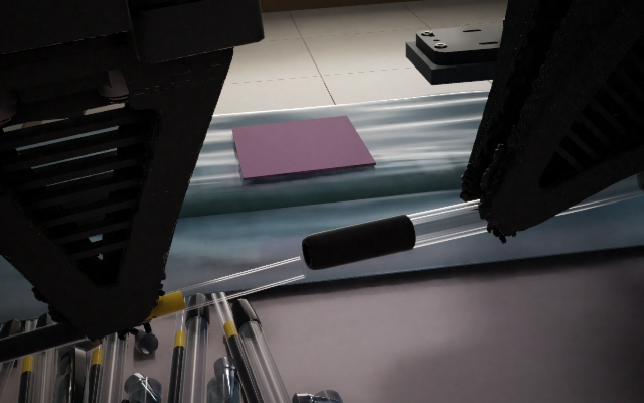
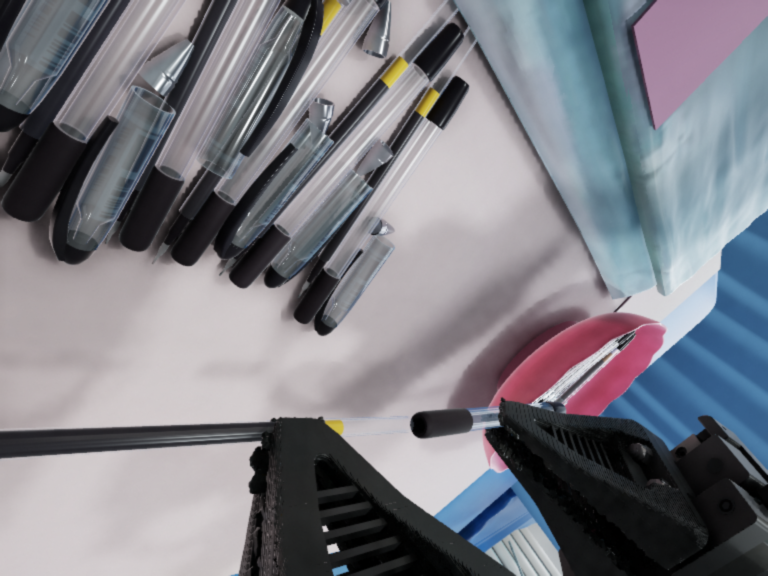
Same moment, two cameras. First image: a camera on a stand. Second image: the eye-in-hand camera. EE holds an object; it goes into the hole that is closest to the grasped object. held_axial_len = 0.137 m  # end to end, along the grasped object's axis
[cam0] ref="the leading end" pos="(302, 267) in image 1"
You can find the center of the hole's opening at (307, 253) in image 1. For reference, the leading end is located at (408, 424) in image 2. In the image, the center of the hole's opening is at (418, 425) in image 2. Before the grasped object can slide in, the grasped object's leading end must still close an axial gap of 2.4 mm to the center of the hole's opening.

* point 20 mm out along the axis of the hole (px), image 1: (232, 274)
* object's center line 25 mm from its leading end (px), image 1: (206, 293)
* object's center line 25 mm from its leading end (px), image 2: (354, 426)
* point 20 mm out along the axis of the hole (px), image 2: (377, 428)
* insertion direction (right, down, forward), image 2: [0.72, 0.17, 0.67]
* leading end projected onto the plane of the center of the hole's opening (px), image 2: (412, 423)
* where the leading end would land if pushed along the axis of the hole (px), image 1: (310, 264)

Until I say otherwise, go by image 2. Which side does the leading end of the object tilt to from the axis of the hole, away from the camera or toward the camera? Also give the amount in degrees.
0 degrees

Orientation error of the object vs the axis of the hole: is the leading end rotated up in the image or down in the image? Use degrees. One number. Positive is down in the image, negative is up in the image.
0
